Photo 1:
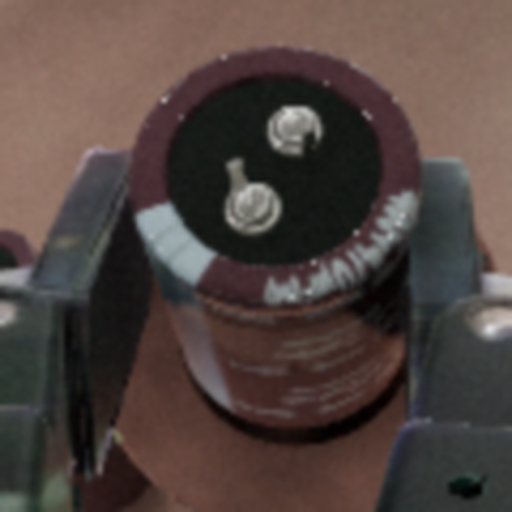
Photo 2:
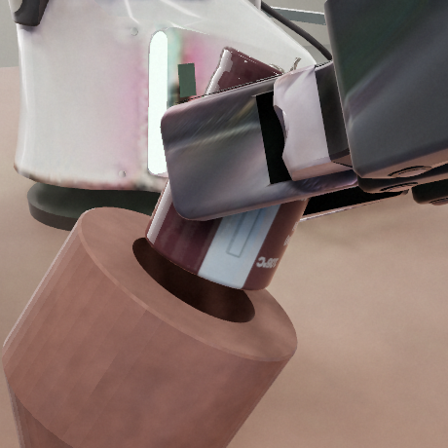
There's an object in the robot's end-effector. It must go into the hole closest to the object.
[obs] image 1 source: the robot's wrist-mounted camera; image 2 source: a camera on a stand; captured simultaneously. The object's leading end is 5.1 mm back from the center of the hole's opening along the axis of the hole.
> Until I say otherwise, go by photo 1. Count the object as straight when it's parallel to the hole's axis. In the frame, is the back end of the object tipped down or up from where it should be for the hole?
up
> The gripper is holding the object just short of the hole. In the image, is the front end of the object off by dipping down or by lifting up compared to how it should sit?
down
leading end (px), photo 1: (295, 321)
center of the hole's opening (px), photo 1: (296, 329)
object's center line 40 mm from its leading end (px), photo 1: (276, 188)
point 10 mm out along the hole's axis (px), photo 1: (293, 314)
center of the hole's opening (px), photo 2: (195, 278)
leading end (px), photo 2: (207, 261)
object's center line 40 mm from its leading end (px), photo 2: (279, 99)
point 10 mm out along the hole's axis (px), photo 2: (219, 244)
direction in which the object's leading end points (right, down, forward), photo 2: [-0.44, 0.88, 0.20]
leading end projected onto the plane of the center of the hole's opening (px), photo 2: (195, 278)
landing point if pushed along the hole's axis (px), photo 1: (296, 328)
